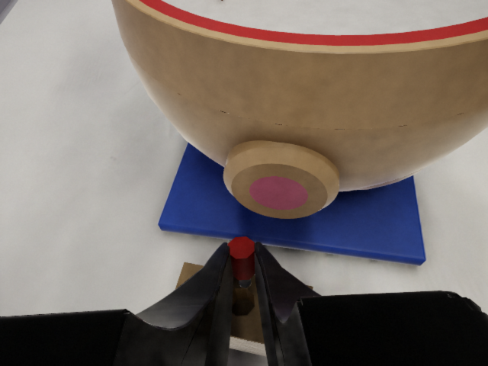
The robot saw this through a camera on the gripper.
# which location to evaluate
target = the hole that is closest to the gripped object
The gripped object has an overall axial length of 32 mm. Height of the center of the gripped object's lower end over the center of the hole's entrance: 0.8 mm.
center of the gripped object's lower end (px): (245, 286)
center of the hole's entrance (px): (240, 301)
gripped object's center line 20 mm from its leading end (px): (242, 262)
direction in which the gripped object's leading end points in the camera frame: [0.07, 0.76, 0.65]
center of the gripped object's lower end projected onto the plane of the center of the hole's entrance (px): (245, 287)
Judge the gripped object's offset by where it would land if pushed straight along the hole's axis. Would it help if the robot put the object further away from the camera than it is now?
No
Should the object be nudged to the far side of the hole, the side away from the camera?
No
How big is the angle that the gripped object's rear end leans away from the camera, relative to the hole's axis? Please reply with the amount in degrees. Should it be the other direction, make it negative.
+13.4
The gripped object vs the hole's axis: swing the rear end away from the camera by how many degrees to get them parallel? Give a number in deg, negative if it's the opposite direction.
-13.4
